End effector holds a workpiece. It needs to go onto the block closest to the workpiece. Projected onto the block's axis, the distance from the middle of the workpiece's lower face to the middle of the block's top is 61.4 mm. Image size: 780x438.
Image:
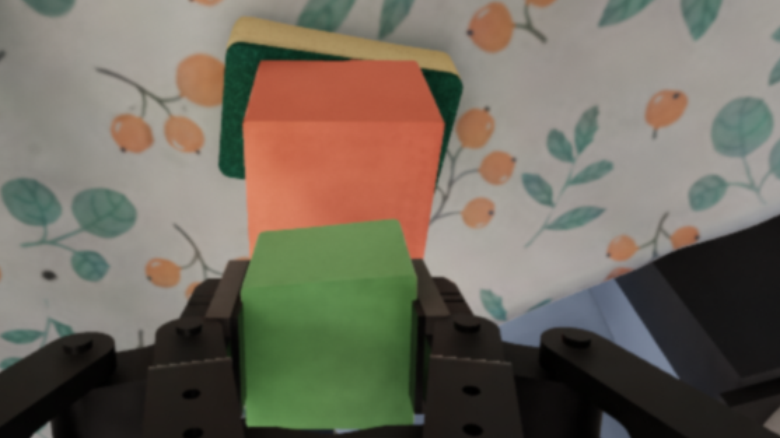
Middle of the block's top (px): (340, 209)
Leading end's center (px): (328, 284)
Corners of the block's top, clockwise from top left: (240, 118), (445, 121), (424, 286), (250, 284)
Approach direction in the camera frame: [-0.02, -0.52, 0.86]
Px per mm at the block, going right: 2.7
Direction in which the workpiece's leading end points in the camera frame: [-0.03, -0.26, 0.97]
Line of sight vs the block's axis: 32°
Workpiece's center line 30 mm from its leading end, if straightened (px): (329, 366)
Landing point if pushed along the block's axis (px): (327, 176)
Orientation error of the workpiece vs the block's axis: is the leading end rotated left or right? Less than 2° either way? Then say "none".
none
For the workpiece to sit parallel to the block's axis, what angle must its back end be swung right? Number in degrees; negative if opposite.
-1
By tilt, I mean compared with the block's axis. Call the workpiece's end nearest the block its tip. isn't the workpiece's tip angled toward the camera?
no
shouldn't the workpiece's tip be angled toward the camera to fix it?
yes
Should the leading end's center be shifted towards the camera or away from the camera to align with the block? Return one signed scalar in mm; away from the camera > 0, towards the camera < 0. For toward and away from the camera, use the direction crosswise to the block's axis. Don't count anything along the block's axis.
+14.0
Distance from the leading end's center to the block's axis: 14.7 mm
